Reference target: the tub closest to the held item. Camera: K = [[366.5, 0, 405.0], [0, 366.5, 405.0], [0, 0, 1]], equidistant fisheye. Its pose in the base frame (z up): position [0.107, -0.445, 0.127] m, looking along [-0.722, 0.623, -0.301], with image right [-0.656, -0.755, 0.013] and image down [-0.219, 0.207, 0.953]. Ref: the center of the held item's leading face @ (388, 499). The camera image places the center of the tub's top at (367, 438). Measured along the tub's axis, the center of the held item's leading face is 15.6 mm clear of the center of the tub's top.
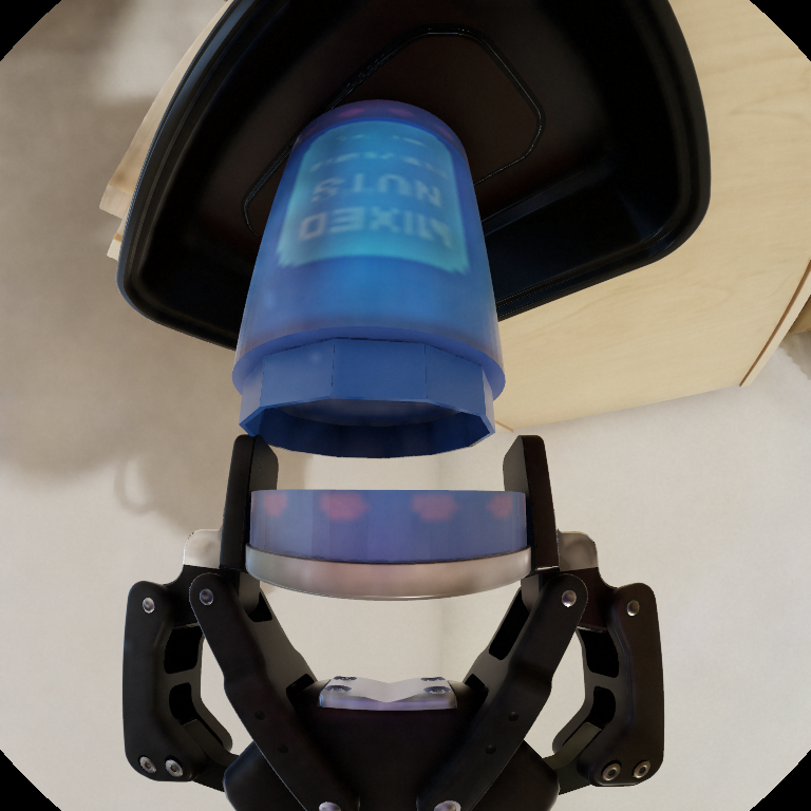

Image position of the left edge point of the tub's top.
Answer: (248, 436)
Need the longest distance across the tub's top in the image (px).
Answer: 252 px
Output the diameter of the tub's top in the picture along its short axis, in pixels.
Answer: 59 px
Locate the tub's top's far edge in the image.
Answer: (370, 458)
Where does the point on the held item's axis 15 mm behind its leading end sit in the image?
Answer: (388, 554)
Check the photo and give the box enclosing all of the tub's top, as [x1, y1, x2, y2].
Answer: [240, 399, 493, 458]
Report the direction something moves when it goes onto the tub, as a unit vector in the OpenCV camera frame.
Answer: [-0.01, -0.95, 0.30]
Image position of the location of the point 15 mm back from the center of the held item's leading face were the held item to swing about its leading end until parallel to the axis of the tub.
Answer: (388, 554)
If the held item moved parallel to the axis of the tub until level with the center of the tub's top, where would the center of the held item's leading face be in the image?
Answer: (388, 444)
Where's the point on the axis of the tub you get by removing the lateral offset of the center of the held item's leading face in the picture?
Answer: (367, 498)
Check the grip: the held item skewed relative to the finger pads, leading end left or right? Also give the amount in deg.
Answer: 0°
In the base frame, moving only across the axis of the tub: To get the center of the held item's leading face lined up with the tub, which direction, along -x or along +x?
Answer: +x
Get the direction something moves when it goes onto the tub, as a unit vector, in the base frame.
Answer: [0.00, 0.00, -1.00]
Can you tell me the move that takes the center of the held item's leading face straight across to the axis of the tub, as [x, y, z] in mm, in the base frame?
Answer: [9.0, -1.1, 0.0]
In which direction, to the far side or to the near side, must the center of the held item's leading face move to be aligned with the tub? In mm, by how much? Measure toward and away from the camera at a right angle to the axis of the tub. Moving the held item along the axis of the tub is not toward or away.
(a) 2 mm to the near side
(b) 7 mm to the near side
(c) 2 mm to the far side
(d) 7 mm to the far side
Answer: b
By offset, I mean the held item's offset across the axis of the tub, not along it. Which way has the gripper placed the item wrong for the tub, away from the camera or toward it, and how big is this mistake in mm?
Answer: Away from the camera, 7 mm.
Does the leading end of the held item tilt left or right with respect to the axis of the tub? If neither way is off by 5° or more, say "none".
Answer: none
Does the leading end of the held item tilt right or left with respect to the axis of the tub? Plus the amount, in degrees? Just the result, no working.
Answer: right, 1°
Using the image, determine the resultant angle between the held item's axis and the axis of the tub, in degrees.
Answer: 1°
